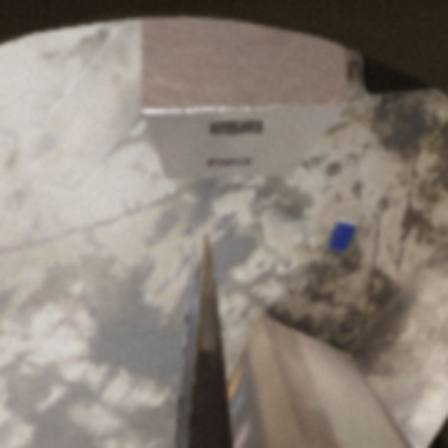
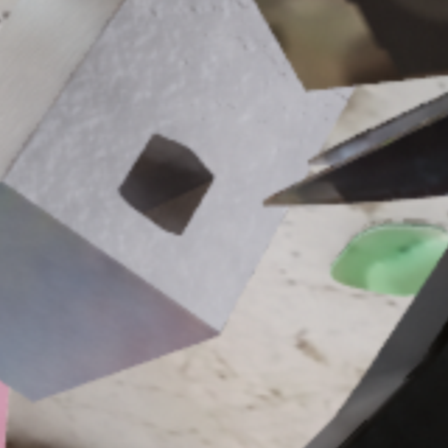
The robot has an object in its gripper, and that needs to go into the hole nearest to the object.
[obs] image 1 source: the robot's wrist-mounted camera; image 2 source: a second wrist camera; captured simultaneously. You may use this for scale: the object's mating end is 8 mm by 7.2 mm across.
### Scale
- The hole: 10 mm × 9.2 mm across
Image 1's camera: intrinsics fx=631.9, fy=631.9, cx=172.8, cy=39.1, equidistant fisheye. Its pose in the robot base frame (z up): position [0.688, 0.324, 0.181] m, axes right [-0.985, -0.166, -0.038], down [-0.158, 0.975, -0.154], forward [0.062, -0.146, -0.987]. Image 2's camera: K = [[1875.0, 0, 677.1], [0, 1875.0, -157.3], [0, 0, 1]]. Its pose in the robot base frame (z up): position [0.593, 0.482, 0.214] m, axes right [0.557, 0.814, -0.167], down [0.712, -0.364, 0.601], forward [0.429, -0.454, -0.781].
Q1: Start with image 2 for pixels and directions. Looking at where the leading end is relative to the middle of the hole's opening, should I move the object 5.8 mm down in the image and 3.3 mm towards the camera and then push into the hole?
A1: Not yet. That move goes the wrong way. Swing the object's rear end 4 deg up in the image and 7 deg away from the camera, pivoting on its leading end. Twist it 16 deg counterclockwise, as seen from its rear end. Move the object 5.8 mm up in the image and 3.3 mm towards the camera. Then guide it straight in.
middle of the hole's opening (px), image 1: (237, 128)
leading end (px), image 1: (199, 238)
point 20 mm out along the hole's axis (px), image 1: (242, 250)
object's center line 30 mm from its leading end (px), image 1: (203, 428)
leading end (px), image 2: (288, 182)
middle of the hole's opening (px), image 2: (168, 182)
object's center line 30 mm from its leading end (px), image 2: (419, 149)
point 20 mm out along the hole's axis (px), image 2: (251, 141)
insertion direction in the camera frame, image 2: [-0.64, 0.35, 0.69]
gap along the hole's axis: 17.8 mm
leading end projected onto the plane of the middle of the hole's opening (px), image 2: (212, 216)
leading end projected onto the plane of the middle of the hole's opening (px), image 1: (197, 129)
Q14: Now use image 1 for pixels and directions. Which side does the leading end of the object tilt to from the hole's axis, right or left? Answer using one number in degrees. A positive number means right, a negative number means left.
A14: 0
